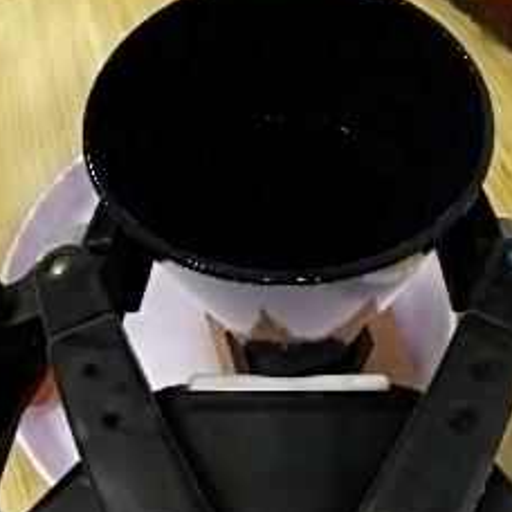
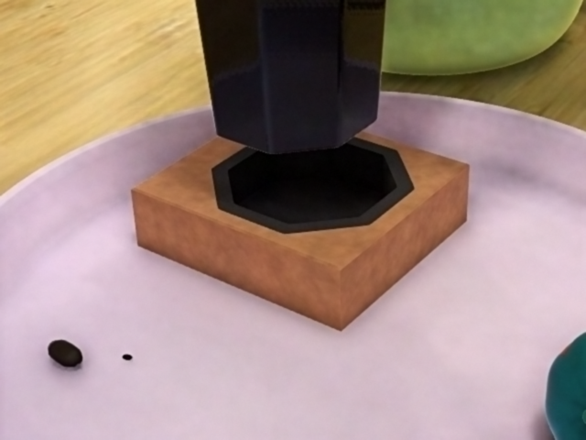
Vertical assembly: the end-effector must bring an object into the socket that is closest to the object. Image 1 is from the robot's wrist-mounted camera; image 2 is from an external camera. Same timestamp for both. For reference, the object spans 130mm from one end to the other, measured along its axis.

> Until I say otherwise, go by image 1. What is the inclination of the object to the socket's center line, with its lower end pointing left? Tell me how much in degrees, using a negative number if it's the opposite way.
-0.2
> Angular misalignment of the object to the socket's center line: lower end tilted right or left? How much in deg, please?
0.2° right
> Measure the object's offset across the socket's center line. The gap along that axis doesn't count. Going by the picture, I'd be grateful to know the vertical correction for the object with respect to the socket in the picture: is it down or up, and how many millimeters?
Down, 6.7 mm
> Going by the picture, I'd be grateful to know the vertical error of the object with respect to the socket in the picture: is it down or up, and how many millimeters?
Up, 6.7 mm
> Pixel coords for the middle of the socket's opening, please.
(299, 339)
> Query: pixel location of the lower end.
(297, 308)
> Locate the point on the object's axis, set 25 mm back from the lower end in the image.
(296, 287)
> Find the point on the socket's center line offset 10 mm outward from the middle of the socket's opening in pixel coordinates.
(299, 334)
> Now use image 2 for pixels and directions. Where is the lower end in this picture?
(293, 114)
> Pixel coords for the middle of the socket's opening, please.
(311, 178)
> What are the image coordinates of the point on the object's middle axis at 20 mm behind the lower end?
(290, 56)
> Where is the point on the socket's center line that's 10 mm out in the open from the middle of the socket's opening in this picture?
(310, 152)
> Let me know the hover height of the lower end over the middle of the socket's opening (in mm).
26.4
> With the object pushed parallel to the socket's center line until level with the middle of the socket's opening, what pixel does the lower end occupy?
(295, 185)
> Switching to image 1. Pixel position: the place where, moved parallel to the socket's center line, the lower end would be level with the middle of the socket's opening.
(297, 325)
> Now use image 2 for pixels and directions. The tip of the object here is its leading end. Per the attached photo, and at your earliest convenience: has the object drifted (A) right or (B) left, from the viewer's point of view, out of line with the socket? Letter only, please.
B
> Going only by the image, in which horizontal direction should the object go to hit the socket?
Rightward
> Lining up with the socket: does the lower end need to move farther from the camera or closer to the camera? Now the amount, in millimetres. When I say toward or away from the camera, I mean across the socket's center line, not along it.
4.5 mm farther
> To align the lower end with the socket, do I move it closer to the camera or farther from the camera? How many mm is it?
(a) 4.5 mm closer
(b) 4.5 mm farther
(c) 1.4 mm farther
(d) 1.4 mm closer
b
